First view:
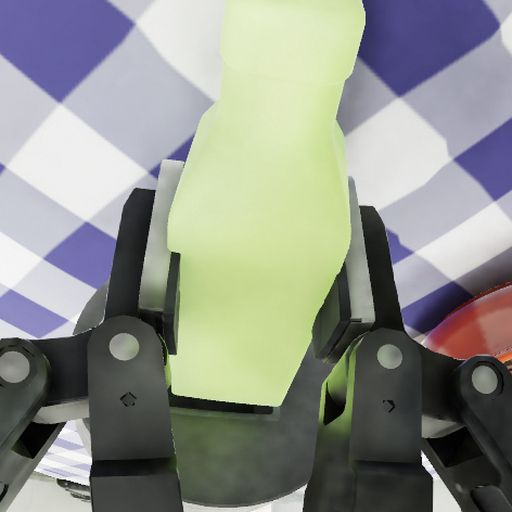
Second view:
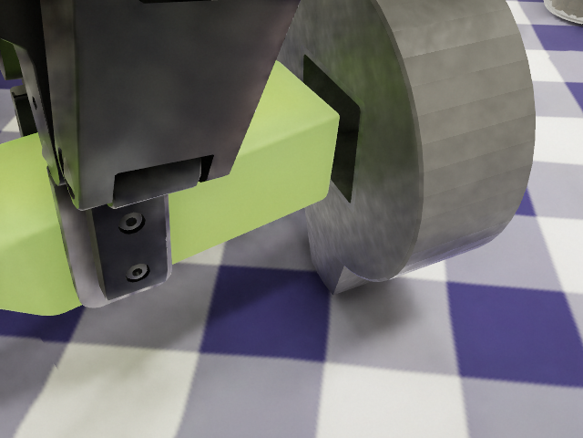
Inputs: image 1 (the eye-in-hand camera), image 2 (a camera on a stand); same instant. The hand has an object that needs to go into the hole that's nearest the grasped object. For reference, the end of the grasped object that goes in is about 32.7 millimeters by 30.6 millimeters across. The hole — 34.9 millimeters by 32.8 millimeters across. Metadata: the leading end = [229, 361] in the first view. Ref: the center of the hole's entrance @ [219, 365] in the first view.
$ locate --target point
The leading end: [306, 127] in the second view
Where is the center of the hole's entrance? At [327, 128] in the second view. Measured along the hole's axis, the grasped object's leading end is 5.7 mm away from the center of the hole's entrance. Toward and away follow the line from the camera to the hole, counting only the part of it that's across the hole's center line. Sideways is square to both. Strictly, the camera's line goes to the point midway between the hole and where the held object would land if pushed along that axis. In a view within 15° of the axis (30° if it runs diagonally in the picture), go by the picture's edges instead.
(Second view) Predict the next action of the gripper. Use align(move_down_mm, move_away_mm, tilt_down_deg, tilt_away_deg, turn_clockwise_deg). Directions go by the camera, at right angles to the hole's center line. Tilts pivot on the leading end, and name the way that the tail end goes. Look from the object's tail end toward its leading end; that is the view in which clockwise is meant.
align(1.7, -1.3, -6, 7, -6)
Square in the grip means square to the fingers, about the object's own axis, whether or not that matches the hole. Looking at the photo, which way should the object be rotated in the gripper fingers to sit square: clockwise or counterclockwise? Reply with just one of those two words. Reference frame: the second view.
counterclockwise
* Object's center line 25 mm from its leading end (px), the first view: [237, 323]
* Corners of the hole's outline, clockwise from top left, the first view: [168, 315], [269, 329], [274, 415], [161, 405]
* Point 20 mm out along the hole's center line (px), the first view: [234, 339]
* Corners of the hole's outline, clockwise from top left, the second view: [303, 51], [360, 107], [351, 205], [302, 143]
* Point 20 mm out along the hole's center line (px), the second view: [263, 144]
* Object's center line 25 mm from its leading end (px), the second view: [231, 155]
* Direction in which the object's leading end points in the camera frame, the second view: [0.84, -0.38, 0.39]
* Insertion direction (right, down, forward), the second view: [0.92, -0.28, 0.29]
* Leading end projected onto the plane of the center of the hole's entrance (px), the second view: [324, 122]
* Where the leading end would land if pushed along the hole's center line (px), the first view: [225, 368]
